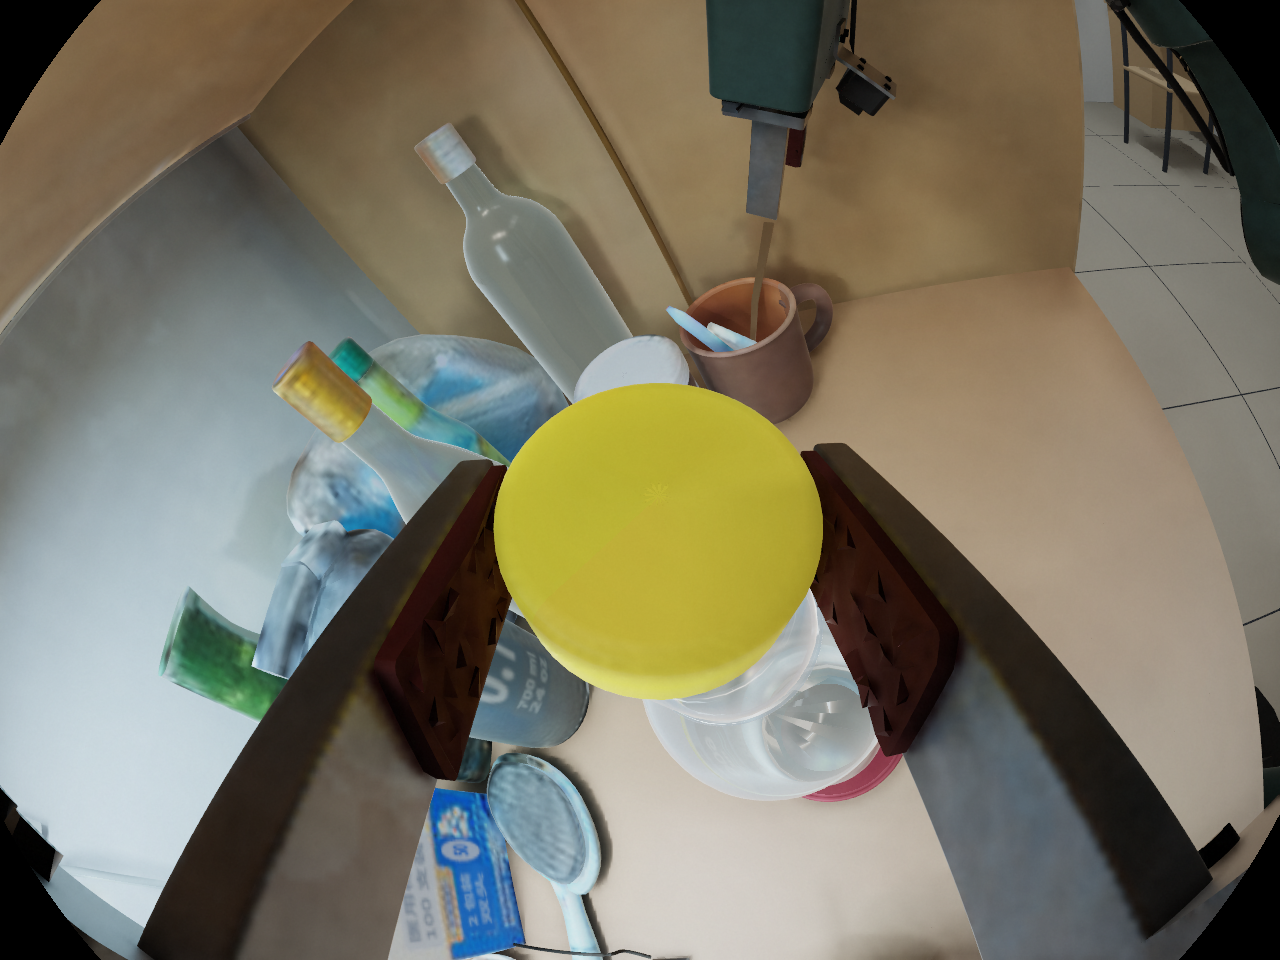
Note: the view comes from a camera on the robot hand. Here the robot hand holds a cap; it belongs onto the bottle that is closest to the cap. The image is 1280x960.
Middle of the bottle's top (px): (699, 604)
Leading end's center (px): (657, 560)
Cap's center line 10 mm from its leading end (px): (658, 526)
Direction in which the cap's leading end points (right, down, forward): [0.03, 0.56, 0.83]
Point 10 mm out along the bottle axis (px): (678, 583)
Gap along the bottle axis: 17.4 mm
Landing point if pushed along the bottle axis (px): (697, 600)
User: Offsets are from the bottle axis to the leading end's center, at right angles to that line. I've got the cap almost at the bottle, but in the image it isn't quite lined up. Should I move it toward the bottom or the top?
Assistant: bottom
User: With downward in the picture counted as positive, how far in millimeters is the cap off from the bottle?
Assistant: -0.7 mm
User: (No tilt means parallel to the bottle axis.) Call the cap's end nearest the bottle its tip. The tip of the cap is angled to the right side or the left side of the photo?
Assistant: It is angled to the left side.
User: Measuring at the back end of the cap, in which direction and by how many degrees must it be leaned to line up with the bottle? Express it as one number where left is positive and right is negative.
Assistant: +24°
